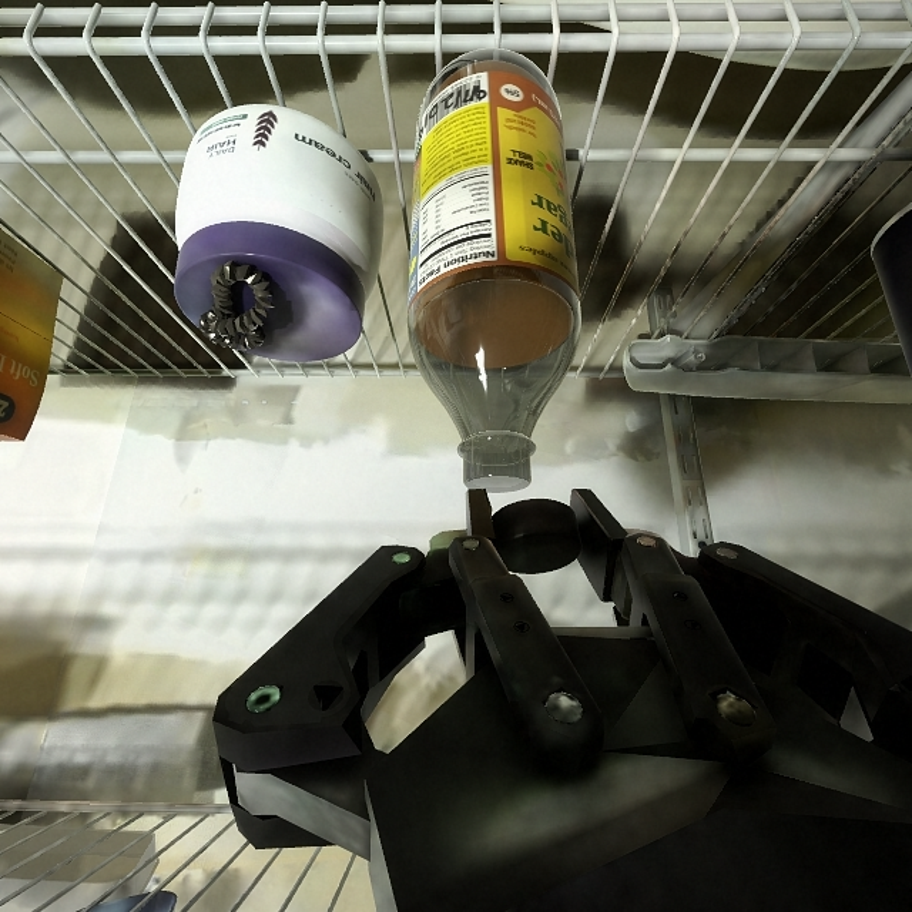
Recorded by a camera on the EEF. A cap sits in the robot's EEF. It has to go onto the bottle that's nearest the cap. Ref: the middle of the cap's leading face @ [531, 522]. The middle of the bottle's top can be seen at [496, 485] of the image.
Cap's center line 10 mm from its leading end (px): [535, 548]
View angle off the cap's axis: 59°
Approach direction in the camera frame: [0.02, -0.95, 0.33]
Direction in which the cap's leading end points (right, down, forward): [-0.02, -0.77, 0.64]
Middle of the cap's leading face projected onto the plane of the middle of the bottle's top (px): [530, 483]
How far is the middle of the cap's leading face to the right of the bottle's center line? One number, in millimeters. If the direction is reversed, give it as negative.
12
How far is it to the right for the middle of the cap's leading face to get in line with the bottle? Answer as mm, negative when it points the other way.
-12
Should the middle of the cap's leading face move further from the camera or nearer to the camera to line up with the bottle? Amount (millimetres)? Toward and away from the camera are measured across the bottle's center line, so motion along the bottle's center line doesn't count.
2 mm further
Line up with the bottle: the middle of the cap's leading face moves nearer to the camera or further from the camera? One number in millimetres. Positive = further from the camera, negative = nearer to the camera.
2
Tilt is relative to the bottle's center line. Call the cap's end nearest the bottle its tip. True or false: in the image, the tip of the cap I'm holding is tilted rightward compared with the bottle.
False
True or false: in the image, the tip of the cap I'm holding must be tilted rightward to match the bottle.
True
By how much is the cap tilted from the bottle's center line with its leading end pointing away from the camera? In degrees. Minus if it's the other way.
20
